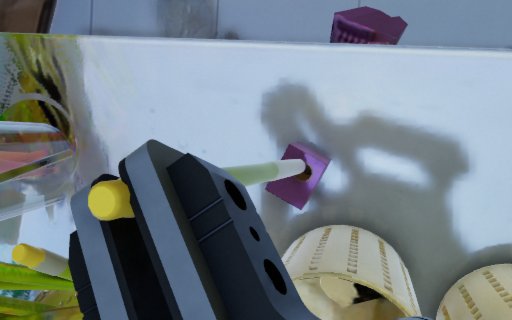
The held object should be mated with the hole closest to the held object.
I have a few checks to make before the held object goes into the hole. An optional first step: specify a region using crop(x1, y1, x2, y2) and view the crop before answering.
crop(250, 120, 350, 220)
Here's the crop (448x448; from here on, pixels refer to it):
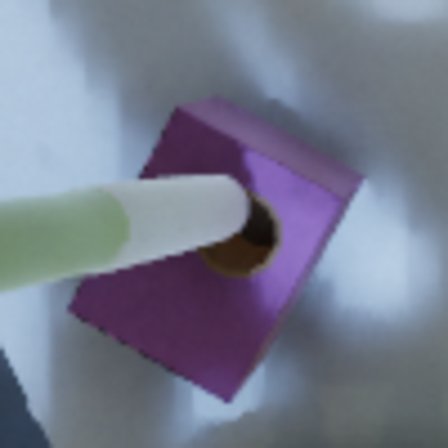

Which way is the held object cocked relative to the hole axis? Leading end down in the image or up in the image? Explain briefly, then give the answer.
Leading end at (219, 206)
50 mm back along its center line: (119, 224)
If it were straight, that would be at (145, 252)
The difference has a component of 26.7 px up in the image
At about 10.9 px/mm, that's 26.7 / 10.9 = 2.4 mm
Its rear end leans asin(2.4 / 50) = 3° that way, so its leading end points down in the image
Final answer: Down

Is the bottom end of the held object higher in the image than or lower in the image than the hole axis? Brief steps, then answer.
Leading end at (219, 206), hole at (238, 233)
Gap along the axis ≈ 8.3 mm
Pushed straight in, it lands at (228, 200)
Its miss has a component of 32.8 px up in the image
Scale that way ≈ 8.51 px/mm
Offset = 32.8 / 8.51 = 3.9 mm
Final answer: Higher

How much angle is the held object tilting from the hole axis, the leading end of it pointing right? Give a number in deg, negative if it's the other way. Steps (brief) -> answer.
Leading end at (219, 206)
50 mm back along its center line: (119, 224)
If it were straight, that would be at (145, 252)
The difference has a component of 26.7 px left
At about 10.8 px/mm, that's 26.7 / 10.8 = 2.5 mm
Its rear end leans asin(2.5 / 50) = 3° that way, so its leading end points right
Final answer: 3

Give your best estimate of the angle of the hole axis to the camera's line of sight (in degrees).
9

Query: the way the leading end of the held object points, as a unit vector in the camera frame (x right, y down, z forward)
[0.27, -0.02, 0.96]

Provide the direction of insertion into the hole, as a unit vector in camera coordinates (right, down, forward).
[0.22, -0.07, 0.97]
